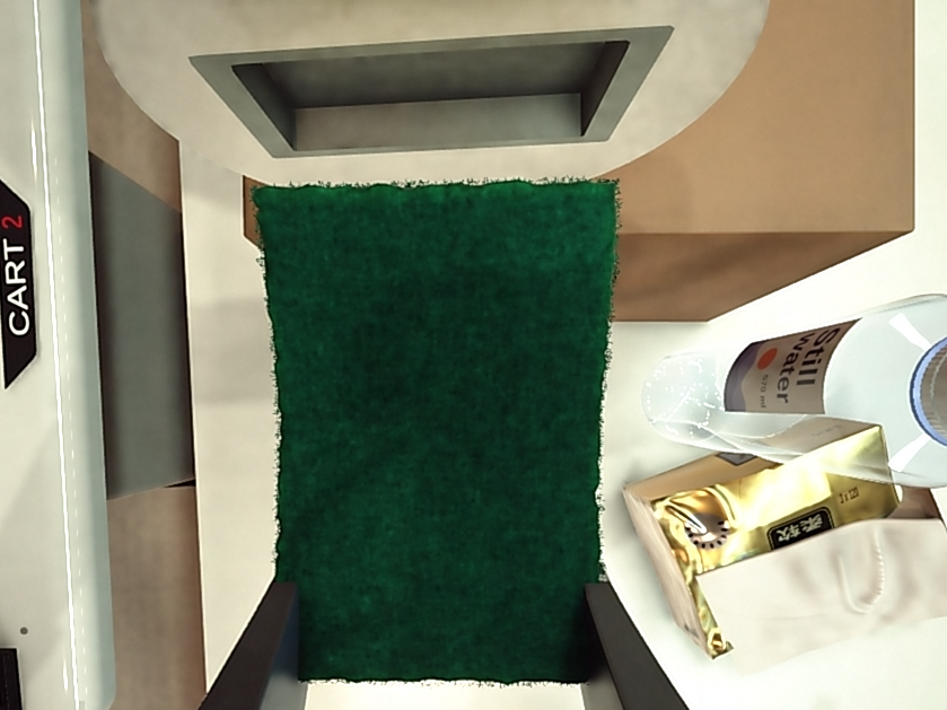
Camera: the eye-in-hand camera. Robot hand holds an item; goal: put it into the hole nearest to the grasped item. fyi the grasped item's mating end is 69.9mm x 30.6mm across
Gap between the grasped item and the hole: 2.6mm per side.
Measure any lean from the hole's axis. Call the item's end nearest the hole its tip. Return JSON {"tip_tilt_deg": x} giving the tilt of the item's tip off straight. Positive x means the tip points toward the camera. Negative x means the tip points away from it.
{"tip_tilt_deg": 5.5}
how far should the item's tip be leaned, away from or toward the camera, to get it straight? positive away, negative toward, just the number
+5.5°
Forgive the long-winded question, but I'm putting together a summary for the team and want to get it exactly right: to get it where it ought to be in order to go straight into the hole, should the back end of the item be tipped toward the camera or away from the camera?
Toward
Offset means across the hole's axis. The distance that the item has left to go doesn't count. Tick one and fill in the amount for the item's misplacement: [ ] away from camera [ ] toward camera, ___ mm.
Toward camera, 5.4 mm
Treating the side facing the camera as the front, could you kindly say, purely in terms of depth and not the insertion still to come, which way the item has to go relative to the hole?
Toward the back
